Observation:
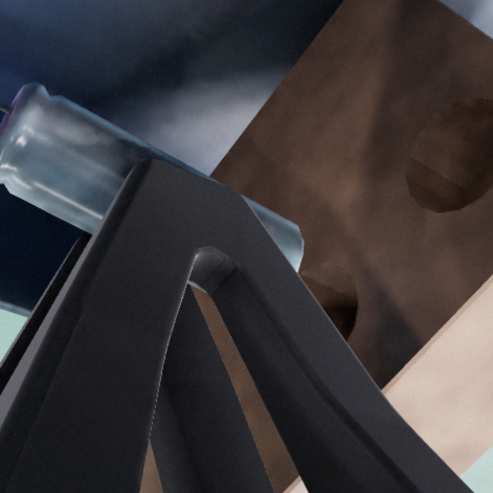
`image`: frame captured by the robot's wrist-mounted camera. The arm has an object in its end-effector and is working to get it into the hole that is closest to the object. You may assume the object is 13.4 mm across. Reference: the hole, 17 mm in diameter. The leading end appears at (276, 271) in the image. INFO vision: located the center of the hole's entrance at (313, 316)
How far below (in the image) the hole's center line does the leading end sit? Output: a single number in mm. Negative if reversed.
-3.6

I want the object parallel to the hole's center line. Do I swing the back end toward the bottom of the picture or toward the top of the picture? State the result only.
down

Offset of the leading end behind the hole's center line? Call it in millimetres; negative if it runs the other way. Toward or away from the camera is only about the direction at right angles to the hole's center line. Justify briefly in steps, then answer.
Leading end at (276, 271), hole at (313, 316)
Gap along the axis ≈ 16.6 mm
Pushed straight in, it lands at (360, 309)
Its miss has a component of 39.9 px toward the viewer
Scale that way ≈ 4.77 px/mm
Offset = 39.9 / 4.77 = 8.4 mm
=> -8.4

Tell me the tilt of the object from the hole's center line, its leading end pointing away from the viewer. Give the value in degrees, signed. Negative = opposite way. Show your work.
If it were straight, the object would be seen about 52° from end-on
It's seen about 66° from end-on
Its back end leans 66 - 52 = 14° away from the viewer, so its leading end points toward the viewer
=> -14
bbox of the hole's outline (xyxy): [273, 262, 358, 371]
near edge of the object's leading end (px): (297, 278)
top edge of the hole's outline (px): (336, 263)
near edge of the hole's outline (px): (351, 333)
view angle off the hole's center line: 48 deg
